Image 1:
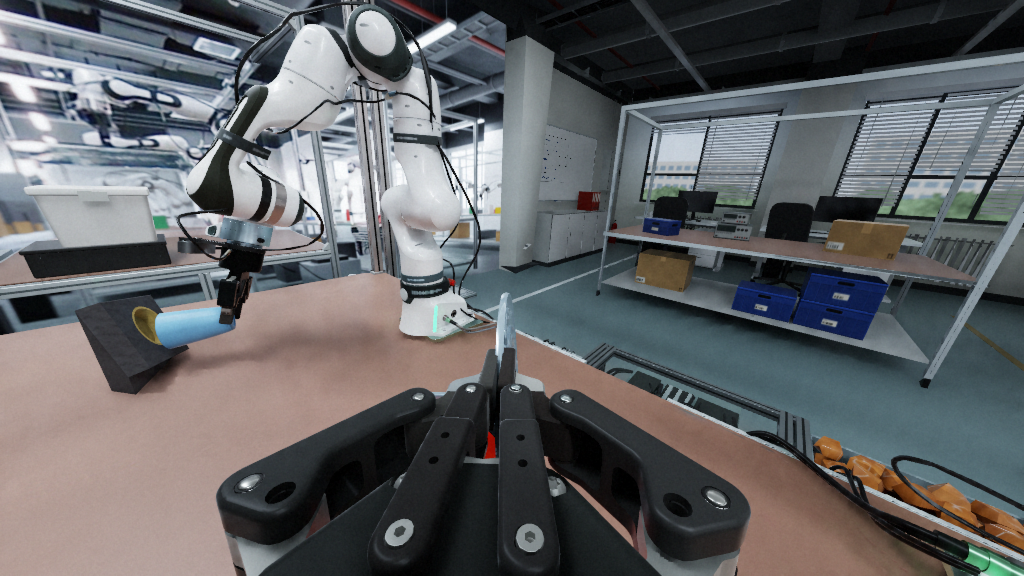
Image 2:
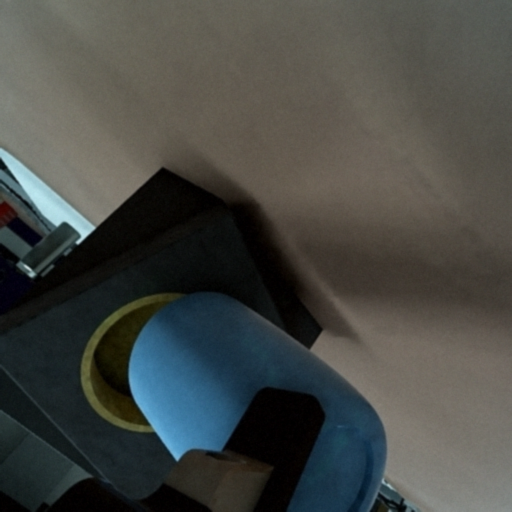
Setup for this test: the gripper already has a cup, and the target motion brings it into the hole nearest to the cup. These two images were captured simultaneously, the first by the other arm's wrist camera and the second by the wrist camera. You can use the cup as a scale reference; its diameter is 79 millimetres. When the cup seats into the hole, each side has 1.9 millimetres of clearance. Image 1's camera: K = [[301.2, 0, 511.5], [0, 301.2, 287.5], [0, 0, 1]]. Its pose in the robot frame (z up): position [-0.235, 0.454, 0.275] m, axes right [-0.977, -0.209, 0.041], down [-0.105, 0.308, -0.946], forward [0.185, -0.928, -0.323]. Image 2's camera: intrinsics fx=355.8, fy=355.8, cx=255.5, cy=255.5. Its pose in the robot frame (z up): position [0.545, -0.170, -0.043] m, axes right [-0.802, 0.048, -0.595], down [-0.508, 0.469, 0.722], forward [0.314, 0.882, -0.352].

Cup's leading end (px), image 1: (165, 331)
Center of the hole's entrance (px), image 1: (152, 325)
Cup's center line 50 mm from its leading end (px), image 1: (197, 324)
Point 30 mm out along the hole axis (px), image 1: (170, 319)
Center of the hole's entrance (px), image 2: (166, 365)
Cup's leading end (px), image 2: (200, 359)
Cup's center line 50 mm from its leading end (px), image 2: (241, 398)
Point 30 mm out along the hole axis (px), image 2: (172, 397)
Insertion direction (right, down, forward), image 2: [-0.33, -0.27, 0.90]
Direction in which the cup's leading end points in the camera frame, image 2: [-0.50, -0.10, 0.86]
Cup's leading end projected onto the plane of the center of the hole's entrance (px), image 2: (196, 348)
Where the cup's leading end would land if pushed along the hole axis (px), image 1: (158, 333)
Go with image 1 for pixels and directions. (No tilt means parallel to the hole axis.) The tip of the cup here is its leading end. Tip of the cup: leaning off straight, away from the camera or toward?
Toward
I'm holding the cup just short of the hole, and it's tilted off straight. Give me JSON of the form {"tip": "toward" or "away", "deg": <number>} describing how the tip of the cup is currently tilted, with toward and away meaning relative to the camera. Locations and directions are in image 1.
{"tip": "toward", "deg": 3}
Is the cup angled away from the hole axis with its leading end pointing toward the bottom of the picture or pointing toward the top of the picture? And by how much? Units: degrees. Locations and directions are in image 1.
Up, 14°
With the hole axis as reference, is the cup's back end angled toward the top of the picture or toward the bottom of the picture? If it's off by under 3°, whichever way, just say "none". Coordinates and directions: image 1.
Down
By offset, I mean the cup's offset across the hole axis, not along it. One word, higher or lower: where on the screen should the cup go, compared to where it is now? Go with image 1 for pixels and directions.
higher
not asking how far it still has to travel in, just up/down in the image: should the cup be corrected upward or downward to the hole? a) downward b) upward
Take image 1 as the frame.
b
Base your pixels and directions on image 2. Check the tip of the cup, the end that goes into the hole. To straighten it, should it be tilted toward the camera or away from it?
Toward the camera
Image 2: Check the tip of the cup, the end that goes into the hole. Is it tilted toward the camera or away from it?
Away from it
